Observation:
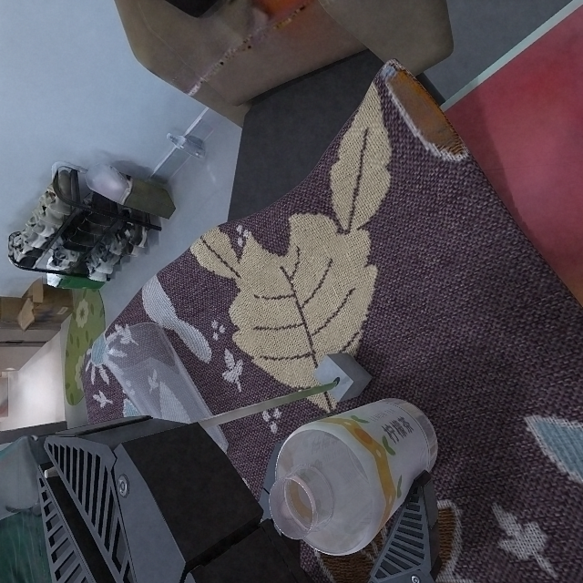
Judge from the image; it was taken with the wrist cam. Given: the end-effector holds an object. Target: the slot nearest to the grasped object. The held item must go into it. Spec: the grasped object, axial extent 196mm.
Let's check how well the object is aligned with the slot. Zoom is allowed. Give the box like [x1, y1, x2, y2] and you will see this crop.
[290, 330, 390, 430]
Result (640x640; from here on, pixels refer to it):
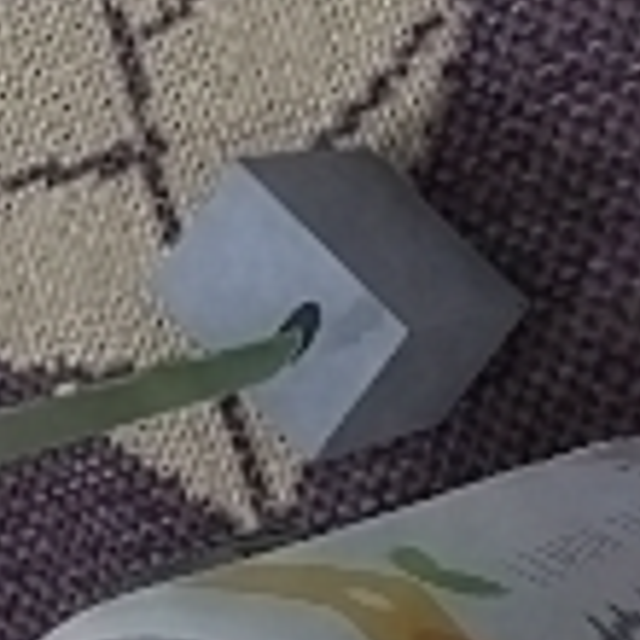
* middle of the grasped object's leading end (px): (283, 356)
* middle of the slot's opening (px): (295, 336)
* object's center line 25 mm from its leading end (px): (179, 387)
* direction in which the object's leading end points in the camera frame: [0.58, 0.08, 0.81]
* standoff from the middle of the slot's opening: 9.3 mm
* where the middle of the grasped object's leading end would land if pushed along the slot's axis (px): (318, 348)
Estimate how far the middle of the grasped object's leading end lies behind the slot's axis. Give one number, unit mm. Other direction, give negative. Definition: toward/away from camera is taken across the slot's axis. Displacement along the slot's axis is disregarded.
-3.0
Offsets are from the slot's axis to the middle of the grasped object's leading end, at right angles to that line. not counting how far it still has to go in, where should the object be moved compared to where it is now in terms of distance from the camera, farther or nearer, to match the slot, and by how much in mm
farther, 3.0 mm
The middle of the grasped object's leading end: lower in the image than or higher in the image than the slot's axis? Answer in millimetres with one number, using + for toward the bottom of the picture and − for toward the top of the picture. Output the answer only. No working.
+2.1
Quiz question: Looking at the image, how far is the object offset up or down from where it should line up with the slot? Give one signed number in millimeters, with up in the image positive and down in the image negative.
-2.1 mm
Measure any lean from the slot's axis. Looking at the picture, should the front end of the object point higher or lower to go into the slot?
lower
